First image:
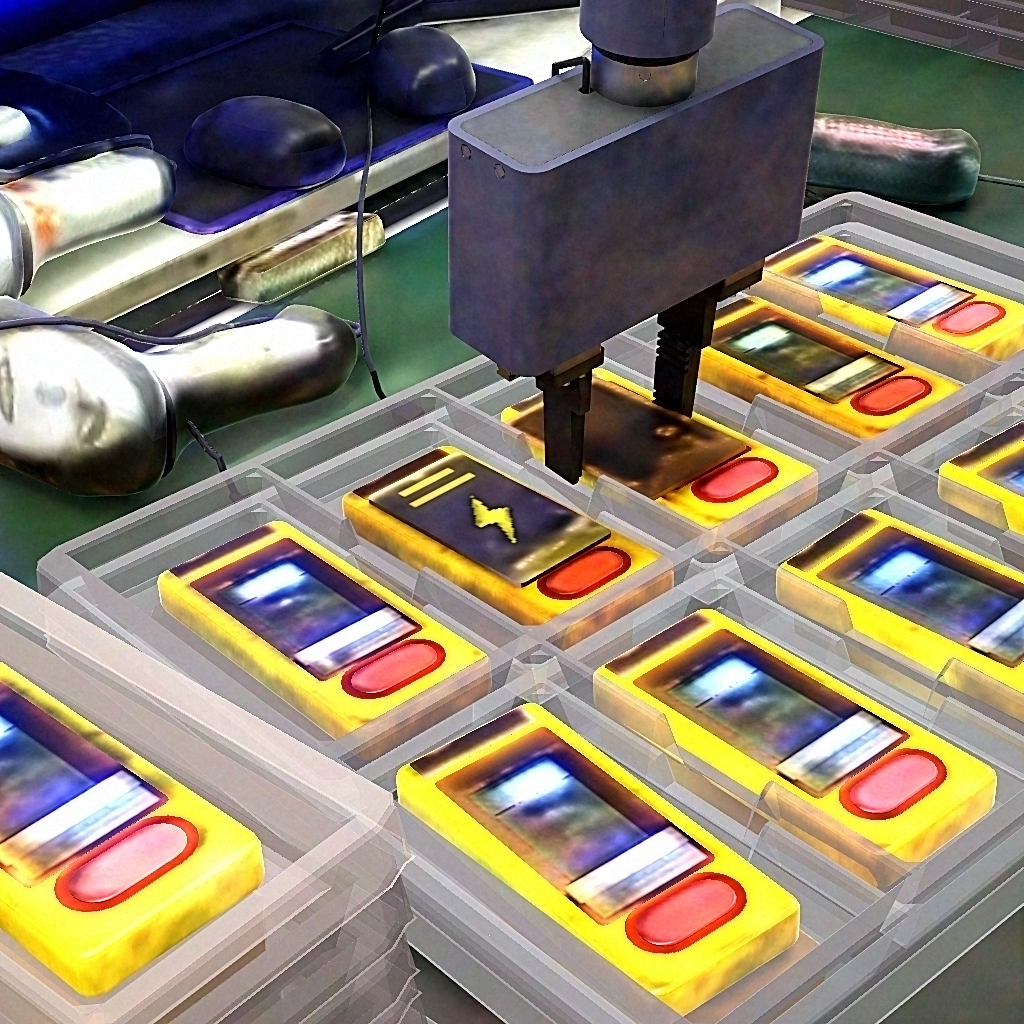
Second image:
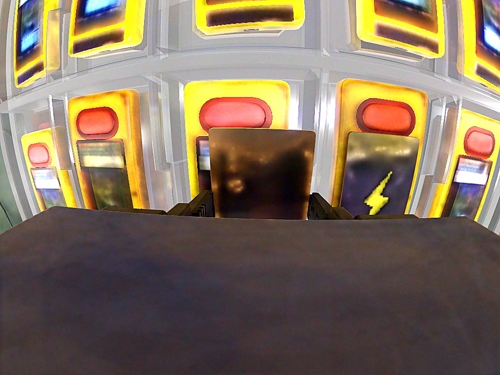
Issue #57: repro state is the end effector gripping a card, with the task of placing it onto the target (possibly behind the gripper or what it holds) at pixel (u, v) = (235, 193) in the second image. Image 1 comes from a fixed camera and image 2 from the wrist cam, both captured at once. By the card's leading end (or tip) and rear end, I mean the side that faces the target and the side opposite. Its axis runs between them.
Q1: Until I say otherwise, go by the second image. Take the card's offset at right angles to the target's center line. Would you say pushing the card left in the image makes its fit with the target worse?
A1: No
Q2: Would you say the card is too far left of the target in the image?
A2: No
